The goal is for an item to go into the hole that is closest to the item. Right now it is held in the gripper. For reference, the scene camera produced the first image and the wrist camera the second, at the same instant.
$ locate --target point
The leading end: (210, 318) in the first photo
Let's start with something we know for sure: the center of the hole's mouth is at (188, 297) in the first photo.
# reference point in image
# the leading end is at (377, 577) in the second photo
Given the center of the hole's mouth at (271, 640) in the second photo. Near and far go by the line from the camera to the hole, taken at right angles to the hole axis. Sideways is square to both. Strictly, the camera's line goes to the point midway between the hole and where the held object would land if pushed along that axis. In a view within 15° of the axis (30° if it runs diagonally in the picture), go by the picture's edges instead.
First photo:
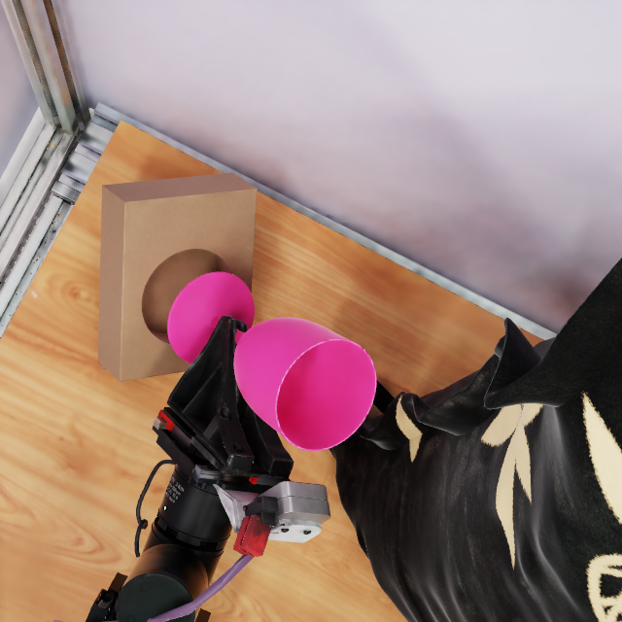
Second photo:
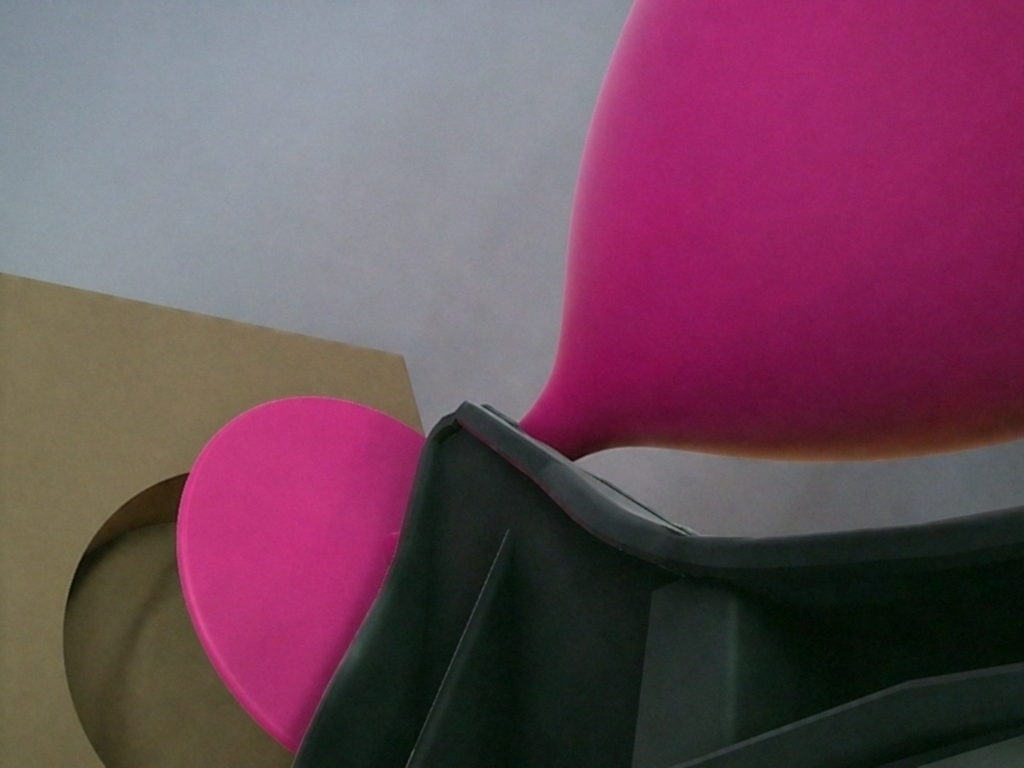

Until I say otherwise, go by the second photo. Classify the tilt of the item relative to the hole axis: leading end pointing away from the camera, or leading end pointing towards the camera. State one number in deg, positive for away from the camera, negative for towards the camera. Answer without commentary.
-3
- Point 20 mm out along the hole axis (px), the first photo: (199, 306)
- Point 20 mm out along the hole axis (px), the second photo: (320, 598)
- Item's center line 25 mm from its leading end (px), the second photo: (463, 507)
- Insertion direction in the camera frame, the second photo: [-0.61, 0.55, 0.57]
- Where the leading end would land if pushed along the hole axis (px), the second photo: (279, 658)
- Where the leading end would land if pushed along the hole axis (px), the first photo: (189, 301)
